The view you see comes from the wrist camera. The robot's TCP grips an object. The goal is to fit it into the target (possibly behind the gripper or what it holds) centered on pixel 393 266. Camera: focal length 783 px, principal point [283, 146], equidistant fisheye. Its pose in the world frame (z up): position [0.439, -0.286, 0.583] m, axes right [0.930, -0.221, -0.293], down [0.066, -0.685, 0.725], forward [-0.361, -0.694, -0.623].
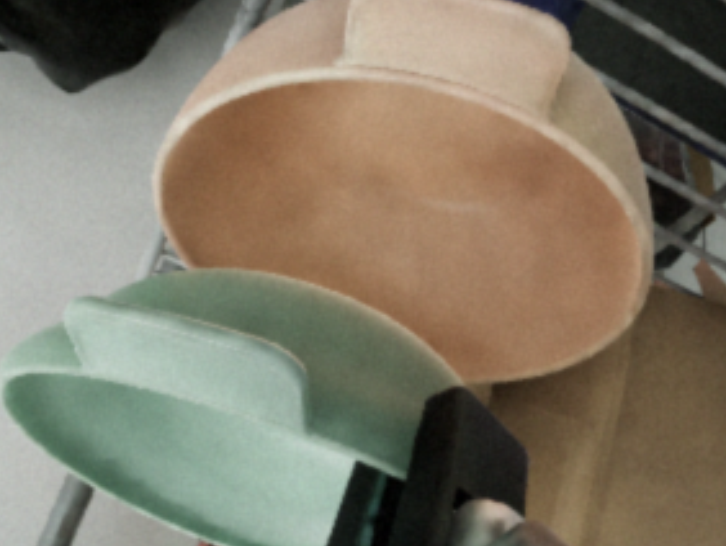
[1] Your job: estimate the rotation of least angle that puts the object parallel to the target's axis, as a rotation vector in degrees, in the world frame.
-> [1, 1, 0]
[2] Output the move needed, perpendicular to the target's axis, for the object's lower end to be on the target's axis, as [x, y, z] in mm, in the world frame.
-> [20.0, 12.8, 0.0]
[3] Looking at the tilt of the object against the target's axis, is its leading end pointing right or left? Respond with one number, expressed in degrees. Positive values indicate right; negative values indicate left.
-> 1
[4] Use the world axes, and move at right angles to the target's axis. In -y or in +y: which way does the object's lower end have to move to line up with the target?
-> +y
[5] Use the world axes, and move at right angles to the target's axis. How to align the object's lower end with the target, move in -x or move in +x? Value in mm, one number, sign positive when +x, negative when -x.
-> 20.0
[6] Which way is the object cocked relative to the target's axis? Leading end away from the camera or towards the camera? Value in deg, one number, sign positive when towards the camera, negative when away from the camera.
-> 0
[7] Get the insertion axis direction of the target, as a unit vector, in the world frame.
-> [0.00, 0.00, -1.00]
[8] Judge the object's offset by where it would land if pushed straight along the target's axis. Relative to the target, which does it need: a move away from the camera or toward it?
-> toward
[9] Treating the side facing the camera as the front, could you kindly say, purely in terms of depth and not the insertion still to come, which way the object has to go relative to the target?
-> Toward the front
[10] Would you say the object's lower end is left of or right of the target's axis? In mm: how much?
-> left, 15.3 mm
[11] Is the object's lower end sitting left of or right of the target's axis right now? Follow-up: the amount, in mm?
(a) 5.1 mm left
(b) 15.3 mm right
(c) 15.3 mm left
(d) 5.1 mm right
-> c
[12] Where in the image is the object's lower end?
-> [296, 361]
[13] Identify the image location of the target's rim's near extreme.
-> [451, 96]
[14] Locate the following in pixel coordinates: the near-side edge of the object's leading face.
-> [314, 279]
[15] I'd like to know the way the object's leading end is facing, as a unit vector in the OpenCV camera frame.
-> [0.31, -0.72, 0.63]
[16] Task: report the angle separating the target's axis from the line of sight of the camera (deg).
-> 57 deg
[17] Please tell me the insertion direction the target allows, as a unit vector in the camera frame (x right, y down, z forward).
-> [0.29, -0.73, 0.62]
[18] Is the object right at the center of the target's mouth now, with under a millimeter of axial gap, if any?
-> no
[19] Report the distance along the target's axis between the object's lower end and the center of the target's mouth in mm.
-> 22.0 mm
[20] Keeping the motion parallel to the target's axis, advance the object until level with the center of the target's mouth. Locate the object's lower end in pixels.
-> [321, 286]
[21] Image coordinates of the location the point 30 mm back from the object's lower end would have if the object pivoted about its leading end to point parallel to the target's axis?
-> [258, 476]
